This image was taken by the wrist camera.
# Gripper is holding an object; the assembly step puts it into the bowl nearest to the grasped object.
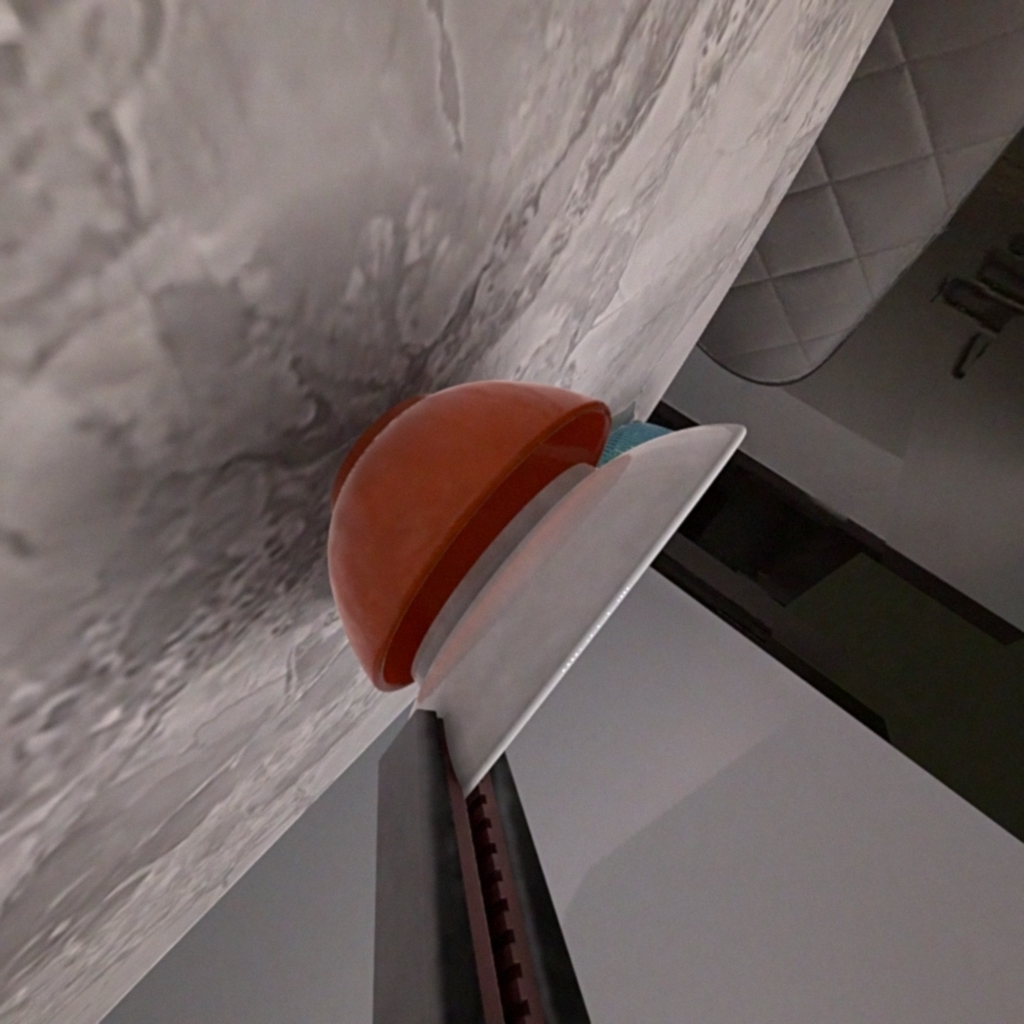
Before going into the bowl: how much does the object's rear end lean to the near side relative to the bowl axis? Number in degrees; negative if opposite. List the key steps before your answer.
If it were straight, the object would be seen about 79° from end-on
It's seen about 80° from end-on
Its rear end leans 80 - 79 = 1° to the far side, so its leading end points to the near side
So: -1

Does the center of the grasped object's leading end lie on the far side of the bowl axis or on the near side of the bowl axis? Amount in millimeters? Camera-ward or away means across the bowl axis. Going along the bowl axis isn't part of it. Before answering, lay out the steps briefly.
Leading end at [506, 572], bowl at [507, 553]
Gap along the axis ≈ 4.0 mm
Pushed straight in, it lands at [497, 564]
Its miss has a component of 0.6 px to the near side
Scale that way ≈ 0.63 px/mm
Offset = 0.6 / 0.63 = 1.0 mm
So: Near side, 1.0 mm

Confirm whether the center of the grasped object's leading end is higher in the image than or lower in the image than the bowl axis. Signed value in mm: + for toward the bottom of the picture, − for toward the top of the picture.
4.9

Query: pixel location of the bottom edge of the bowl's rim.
[401, 685]

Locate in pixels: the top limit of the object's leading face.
[589, 469]

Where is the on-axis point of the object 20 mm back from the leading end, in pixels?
[554, 611]

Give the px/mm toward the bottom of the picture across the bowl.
3.0

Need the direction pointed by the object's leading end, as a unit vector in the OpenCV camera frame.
[-0.76, -0.60, 0.24]

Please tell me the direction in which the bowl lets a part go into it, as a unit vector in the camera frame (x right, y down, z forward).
[-0.77, -0.59, 0.25]

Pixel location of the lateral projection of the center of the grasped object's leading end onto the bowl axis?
[516, 560]
